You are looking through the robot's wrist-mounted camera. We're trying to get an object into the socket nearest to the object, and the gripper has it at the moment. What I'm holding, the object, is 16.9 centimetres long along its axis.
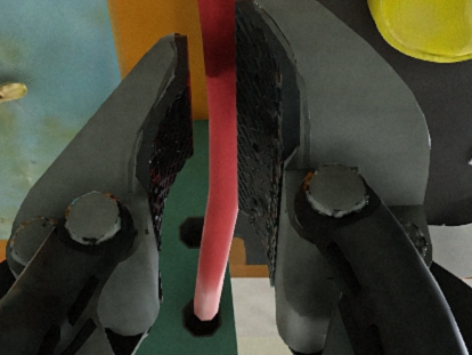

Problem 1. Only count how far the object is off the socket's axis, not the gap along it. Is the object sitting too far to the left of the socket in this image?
No

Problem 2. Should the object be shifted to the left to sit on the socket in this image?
Yes

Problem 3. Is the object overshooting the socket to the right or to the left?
right
